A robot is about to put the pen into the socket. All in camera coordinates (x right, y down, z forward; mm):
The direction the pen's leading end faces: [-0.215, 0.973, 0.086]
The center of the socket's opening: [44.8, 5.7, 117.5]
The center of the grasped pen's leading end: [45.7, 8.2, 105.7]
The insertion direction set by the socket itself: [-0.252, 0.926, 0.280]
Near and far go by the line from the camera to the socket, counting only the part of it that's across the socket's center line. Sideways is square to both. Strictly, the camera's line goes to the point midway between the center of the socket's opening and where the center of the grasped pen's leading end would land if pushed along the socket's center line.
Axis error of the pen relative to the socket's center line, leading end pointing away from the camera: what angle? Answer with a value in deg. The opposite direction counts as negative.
-9

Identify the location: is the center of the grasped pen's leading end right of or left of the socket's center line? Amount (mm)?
right, 6.1 mm

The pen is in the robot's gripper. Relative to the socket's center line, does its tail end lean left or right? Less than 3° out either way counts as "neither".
left

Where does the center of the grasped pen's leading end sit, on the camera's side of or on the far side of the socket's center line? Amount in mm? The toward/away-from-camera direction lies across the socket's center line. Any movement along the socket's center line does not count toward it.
camera's side, 10.4 mm
